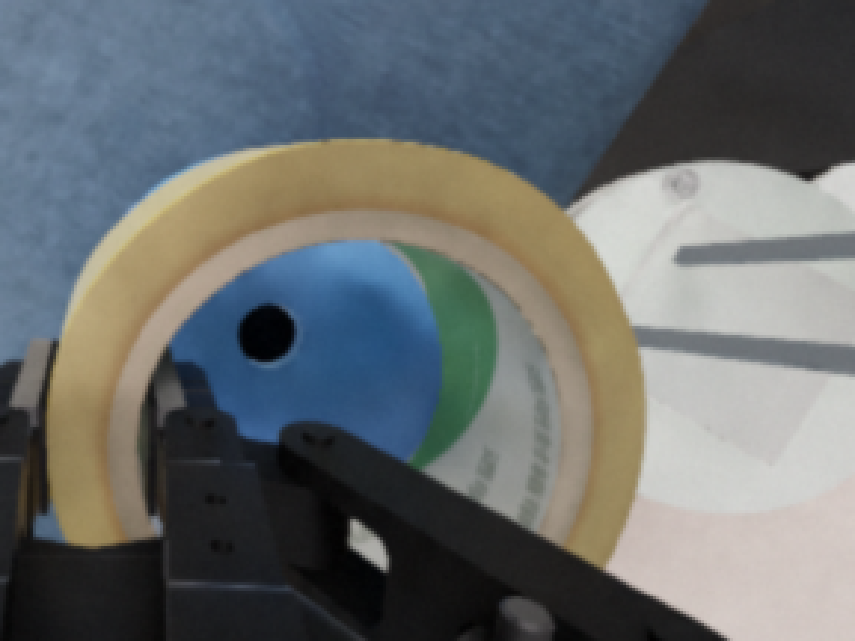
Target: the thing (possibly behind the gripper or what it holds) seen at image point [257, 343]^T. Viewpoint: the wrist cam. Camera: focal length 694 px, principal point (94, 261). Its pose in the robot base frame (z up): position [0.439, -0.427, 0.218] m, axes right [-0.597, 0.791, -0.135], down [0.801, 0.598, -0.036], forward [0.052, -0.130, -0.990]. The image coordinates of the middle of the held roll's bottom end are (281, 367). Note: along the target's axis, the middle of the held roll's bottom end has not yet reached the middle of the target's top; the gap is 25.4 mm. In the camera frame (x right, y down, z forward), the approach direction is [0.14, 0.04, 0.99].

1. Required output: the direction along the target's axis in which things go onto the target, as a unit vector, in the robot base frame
[0.00, 0.00, -1.00]
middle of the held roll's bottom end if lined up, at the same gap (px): (266, 351)
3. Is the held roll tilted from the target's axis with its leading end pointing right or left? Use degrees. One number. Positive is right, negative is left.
-7
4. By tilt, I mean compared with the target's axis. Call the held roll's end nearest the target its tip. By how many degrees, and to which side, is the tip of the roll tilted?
7° to the left
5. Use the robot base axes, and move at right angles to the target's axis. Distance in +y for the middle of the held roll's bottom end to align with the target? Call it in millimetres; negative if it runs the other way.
-5.2
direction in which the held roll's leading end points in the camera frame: [0.02, -0.15, 0.99]
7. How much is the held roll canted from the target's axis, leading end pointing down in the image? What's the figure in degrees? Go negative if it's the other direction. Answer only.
-11
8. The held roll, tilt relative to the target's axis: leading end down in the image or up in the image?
up
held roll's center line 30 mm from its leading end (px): (317, 411)
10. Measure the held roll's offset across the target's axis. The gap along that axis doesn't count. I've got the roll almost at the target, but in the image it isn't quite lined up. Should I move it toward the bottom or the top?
top
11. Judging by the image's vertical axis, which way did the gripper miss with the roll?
Down
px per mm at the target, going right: 3.6
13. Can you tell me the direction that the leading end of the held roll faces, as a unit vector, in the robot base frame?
[-0.08, -0.20, -0.98]
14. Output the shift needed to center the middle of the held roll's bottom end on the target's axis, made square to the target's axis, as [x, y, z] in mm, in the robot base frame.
[-1.0, -5.2, 0.0]
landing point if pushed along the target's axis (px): (269, 357)
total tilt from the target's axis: 13 degrees
